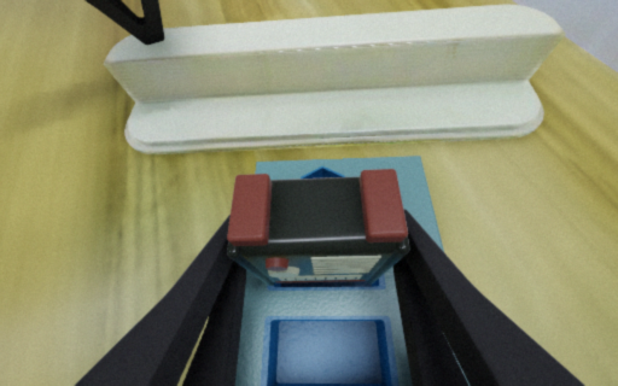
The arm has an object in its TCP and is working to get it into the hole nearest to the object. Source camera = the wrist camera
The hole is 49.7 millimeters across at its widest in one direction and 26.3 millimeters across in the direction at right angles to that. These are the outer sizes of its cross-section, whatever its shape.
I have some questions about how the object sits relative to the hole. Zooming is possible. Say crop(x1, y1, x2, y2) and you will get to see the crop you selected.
crop(210, 140, 430, 360)
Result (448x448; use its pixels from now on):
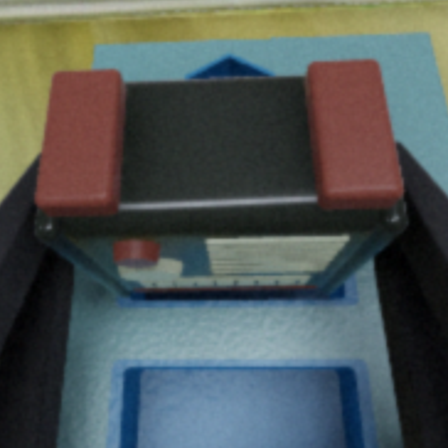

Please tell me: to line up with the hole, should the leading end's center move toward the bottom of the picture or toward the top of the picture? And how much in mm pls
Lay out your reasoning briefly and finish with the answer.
Leading end at (223, 240), hole at (234, 242)
Gap along the axis ≈ 1.1 mm
Pushed straight in, it lands at (223, 242)
Its miss has a component of 0.5 px toward the top of the picture
Scale that way ≈ 4.18 px/mm
Offset = 0.5 / 4.18 = 0.1 mm
So: 0.1 mm down

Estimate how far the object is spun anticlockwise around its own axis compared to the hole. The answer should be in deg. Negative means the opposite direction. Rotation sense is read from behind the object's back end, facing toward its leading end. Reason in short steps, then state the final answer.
Across its leading end, its midline runs from (123, 243) to (325, 238)
Matched to the hole, that would run from (123, 242) to (325, 239)
So it's rolled about 1° anticlockwise
So: +1

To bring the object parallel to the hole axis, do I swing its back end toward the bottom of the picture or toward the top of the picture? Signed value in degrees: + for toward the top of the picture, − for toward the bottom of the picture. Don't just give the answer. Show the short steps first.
Leading end at (223, 240)
50 mm back along its center line: (217, 165)
If it were straight, that would be at (215, 161)
The difference has a component of 3.5 px toward the bottom of the picture
At about 6.04 px/mm, that's 3.5 / 6.04 = 0.6 mm
Its back end leans asin(0.6 / 50) = 1° that way, so its leading end points toward the top of the picture
So: +1

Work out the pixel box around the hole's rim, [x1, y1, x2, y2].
[128, 187, 346, 301]

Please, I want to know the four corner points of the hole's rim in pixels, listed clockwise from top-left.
(135, 192), (332, 187), (346, 299), (128, 301)

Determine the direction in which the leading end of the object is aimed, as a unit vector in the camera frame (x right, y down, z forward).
[0.06, 0.46, 0.89]
